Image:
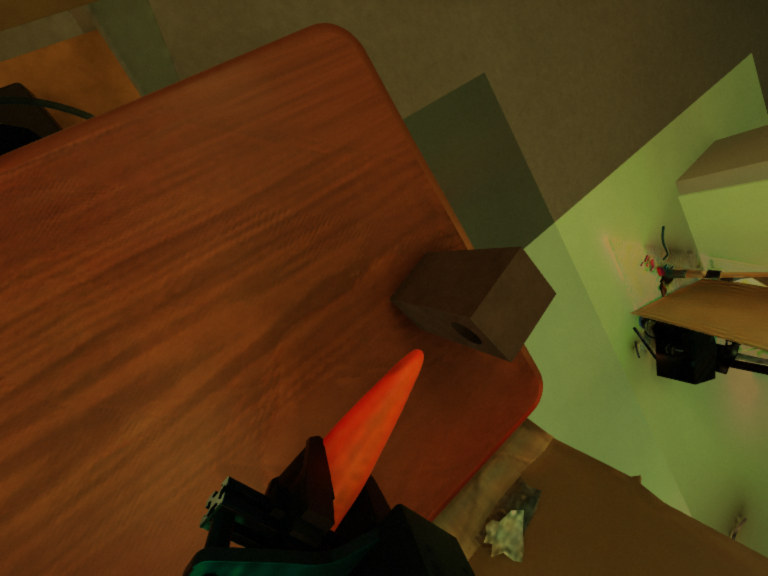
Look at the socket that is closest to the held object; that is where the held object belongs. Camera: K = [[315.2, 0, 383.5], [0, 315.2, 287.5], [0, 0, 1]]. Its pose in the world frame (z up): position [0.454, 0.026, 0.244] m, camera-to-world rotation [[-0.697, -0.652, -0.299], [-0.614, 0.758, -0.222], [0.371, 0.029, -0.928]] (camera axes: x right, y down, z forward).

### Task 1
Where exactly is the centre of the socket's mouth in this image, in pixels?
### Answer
(465, 333)

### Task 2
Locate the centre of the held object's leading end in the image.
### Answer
(421, 350)

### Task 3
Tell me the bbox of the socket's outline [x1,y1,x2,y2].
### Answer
[450, 321, 482, 344]

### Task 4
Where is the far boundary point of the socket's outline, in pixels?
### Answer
(462, 336)

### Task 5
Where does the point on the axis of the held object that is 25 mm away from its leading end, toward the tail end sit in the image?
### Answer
(391, 391)

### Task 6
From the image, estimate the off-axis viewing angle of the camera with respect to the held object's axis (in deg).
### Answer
81°

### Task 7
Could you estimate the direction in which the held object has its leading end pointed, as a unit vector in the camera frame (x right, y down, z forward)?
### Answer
[0.61, -0.76, 0.24]

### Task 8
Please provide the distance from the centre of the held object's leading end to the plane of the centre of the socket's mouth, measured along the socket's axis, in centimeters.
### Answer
2.12 cm

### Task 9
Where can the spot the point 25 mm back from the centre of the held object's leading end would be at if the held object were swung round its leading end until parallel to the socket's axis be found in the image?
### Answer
(391, 391)

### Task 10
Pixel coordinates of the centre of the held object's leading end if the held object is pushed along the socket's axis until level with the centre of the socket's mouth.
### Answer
(445, 317)

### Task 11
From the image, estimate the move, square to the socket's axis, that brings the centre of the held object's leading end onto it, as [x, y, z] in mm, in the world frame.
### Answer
[-11.3, 0.0, 6.4]

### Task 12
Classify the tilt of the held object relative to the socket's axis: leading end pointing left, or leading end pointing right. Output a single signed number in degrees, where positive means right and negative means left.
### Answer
0

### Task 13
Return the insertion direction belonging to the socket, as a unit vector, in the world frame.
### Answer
[0.00, -1.00, 0.00]

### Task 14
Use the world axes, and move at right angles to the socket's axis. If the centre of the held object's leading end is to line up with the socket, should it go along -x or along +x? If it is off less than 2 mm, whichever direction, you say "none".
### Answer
-x
